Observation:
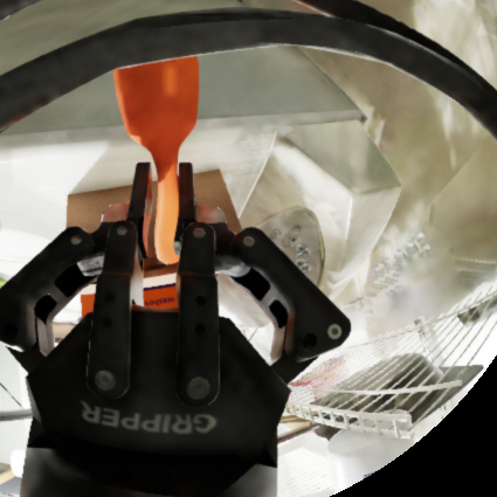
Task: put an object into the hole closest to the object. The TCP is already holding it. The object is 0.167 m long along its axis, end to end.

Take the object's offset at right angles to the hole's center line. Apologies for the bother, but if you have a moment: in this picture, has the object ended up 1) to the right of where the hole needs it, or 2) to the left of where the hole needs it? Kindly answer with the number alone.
1
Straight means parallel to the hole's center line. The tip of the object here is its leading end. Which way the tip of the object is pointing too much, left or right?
It points too much to the left.
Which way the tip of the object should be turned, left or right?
It should be turned to the right.
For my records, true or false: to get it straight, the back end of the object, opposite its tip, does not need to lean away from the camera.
True
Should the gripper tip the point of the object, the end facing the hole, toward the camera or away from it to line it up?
Away from it
